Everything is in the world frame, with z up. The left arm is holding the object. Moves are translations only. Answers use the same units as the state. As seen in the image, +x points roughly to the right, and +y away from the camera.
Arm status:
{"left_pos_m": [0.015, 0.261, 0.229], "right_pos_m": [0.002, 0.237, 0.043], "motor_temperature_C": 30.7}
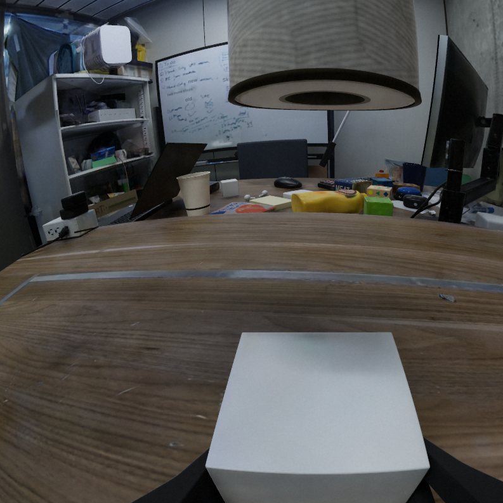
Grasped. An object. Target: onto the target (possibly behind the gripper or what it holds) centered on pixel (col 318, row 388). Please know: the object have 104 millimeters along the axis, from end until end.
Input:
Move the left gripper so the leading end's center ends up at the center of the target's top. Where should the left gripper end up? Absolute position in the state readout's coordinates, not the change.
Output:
[0.013, 0.250, 0.141]
